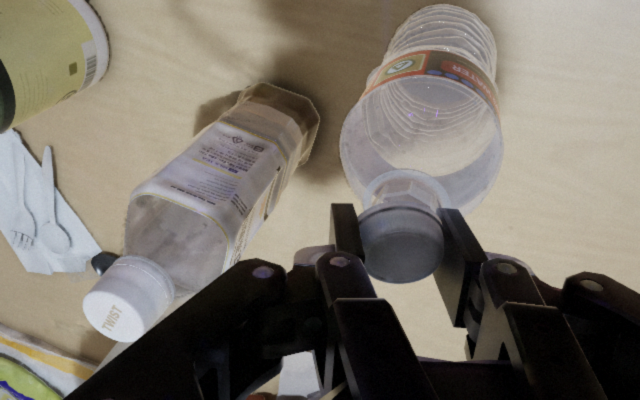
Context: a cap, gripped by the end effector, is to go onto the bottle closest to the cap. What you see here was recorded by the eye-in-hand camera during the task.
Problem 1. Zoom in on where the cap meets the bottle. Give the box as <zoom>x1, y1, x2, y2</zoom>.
<zoom>290, 100, 470, 280</zoom>
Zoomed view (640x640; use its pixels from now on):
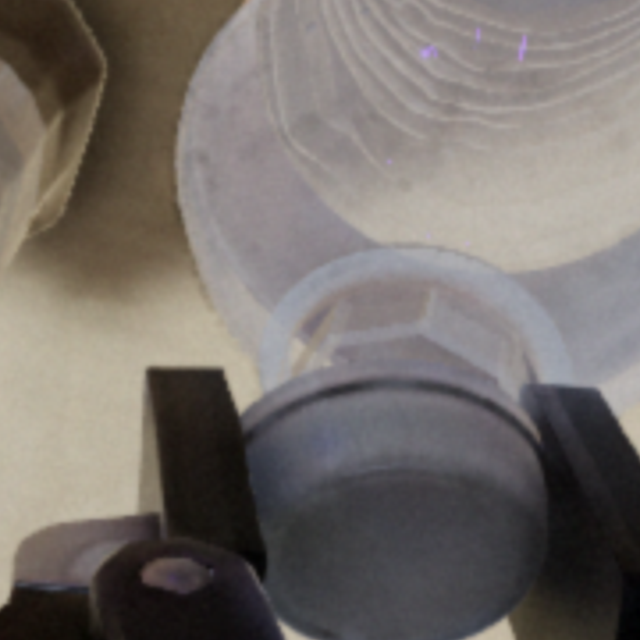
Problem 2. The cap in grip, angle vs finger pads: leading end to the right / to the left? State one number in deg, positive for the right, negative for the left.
0
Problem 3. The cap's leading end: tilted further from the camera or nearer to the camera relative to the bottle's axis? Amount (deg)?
nearer, 5 degrees
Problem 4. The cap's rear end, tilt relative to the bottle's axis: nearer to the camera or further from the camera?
further
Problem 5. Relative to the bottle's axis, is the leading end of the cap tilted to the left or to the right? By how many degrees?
left, 15 degrees
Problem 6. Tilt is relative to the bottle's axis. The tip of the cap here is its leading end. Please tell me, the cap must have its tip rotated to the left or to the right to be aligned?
To the right.
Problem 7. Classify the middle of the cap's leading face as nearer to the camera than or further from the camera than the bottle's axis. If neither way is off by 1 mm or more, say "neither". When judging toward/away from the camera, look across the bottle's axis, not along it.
nearer
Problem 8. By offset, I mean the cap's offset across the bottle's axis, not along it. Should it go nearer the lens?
No
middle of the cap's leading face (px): (376, 473)
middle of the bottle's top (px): (404, 429)
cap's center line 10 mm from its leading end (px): (388, 552)
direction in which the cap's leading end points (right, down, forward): [0.01, -0.63, 0.78]
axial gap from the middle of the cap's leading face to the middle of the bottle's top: 10.5 mm
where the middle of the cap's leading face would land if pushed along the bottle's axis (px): (392, 409)
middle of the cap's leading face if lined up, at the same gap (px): (389, 493)
